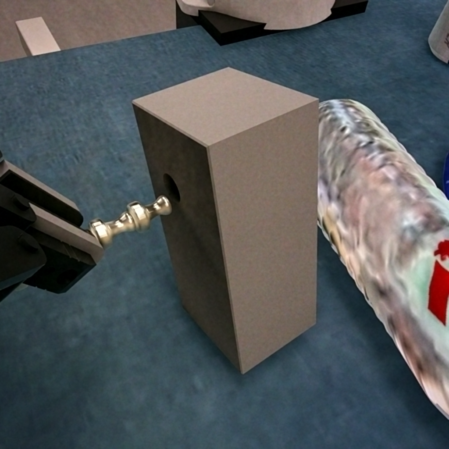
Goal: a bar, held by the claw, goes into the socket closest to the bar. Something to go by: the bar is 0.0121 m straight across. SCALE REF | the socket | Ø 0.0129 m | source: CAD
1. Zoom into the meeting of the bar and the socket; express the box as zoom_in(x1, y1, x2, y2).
zoom_in(70, 150, 220, 300)
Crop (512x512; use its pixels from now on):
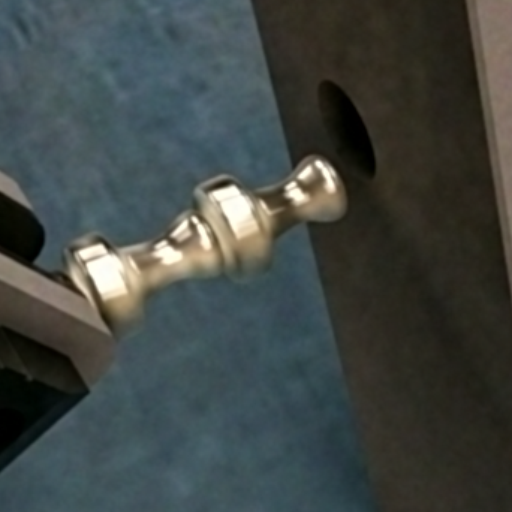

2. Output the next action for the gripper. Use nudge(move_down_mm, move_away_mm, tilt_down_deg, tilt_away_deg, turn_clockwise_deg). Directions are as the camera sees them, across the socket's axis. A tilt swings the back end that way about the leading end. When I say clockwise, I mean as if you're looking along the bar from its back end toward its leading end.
nudge(-4.8, -1.8, 1, 0, 0)

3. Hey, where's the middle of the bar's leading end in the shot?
(336, 181)

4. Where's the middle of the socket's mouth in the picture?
(346, 131)

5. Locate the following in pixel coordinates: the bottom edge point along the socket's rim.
(370, 182)

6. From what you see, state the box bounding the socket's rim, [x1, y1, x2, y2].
[317, 79, 375, 182]

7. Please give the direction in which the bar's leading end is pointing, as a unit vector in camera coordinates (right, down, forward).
[0.82, -0.41, 0.40]

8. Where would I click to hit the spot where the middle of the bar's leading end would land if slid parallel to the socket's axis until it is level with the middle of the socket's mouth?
(359, 171)
